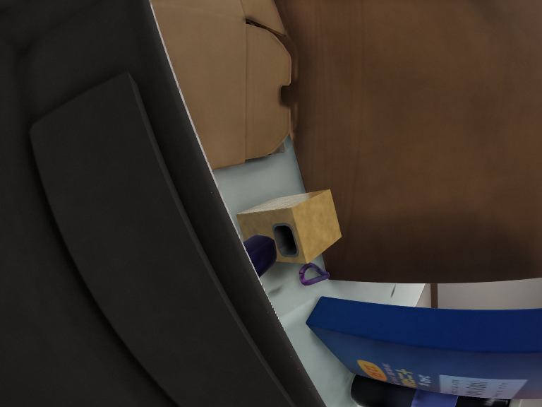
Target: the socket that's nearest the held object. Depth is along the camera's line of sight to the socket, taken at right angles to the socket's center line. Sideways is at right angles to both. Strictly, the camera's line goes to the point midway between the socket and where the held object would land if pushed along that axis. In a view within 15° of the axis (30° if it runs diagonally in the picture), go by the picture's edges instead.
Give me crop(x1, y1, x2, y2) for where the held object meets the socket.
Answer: crop(230, 180, 350, 300)
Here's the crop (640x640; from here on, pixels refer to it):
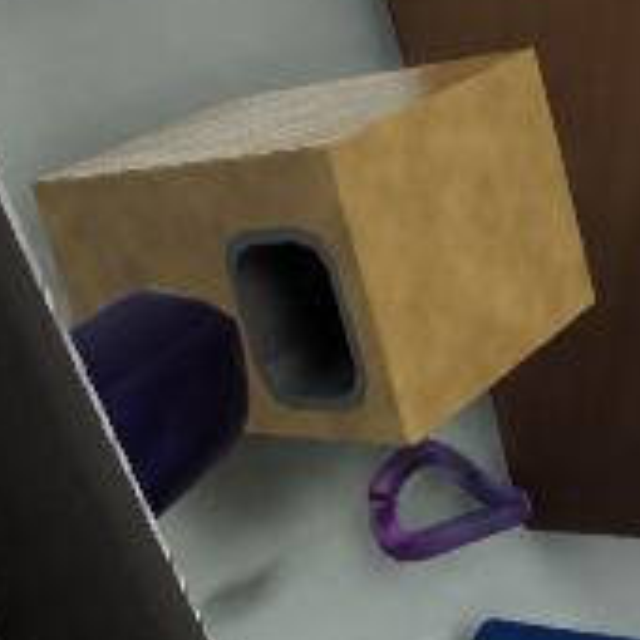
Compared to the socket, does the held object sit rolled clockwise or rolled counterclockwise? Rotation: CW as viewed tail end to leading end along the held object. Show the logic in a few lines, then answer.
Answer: Across its leading end, its midline runs from [196, 289] to [215, 404]
Matched to the socket, that would run from [182, 288] to [229, 406]
So it's rolled about 15° clockwise
Final answer: Clockwise
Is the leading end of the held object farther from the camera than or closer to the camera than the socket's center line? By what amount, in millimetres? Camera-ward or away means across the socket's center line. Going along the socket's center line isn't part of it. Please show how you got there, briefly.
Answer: Leading end at [206, 348], socket at [294, 321]
Gap along the axis ≈ 21.7 mm
Pushed straight in, it lands at [345, 267]
Its miss has a component of 71.0 px closer to the camera
Scale that way ≈ 6.19 px/mm
Offset = 71.0 / 6.19 = 11.5 mm
Final answer: Closer, 11.5 mm
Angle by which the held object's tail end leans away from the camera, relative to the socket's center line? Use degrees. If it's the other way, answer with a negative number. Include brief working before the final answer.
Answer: If it were straight, the held object would be seen about 52° from end-on
It's seen about 49° from end-on
Its tail end leans 52 - 49 = 3° closer to the camera, so its leading end points farther from the camera
Final answer: -3
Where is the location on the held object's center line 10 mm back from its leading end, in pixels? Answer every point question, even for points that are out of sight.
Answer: [142, 400]
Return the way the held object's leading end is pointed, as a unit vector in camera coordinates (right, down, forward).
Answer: [0.57, -0.36, 0.74]
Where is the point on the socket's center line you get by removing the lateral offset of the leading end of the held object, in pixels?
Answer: [158, 401]
